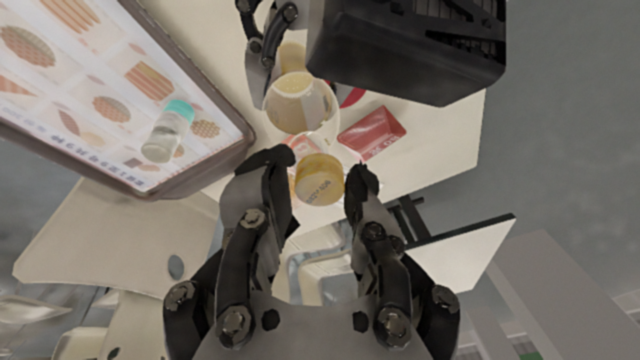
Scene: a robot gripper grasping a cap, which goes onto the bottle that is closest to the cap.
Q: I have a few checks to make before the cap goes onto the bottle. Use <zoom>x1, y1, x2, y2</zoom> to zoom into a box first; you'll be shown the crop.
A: <zoom>270, 130, 370, 230</zoom>
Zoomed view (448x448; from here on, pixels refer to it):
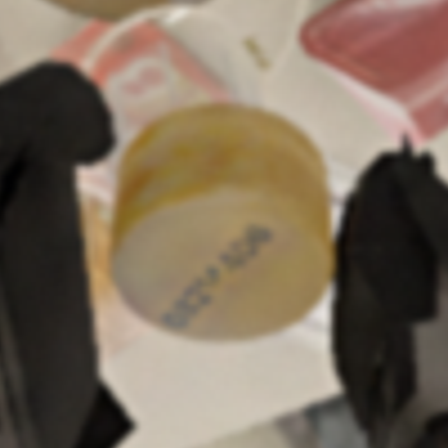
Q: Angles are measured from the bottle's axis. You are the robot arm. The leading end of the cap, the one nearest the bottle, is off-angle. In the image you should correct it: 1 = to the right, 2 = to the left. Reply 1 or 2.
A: 2
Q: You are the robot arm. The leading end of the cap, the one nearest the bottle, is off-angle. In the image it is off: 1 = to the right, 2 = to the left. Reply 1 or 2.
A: 1
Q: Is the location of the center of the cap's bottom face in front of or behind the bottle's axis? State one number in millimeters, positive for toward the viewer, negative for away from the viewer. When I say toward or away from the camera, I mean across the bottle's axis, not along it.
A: -1
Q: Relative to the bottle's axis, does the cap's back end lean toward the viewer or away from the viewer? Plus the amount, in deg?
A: toward, 3 deg
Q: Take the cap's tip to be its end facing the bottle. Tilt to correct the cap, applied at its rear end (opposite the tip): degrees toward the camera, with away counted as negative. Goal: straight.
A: -3°
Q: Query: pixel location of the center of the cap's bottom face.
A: (222, 184)
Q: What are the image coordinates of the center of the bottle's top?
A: (192, 162)
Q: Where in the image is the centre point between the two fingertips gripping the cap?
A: (223, 190)
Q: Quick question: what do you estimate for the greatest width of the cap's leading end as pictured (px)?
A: 212 px
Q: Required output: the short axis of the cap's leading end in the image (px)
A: 156 px
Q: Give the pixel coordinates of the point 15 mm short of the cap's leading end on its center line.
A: (221, 265)
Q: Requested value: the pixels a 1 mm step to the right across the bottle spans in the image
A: 7.1
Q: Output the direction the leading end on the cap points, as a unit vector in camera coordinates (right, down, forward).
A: [0.00, -0.71, 0.71]
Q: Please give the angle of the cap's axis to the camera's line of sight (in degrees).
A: 43 deg
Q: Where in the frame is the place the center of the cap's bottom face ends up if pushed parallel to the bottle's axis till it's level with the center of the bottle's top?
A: (217, 162)
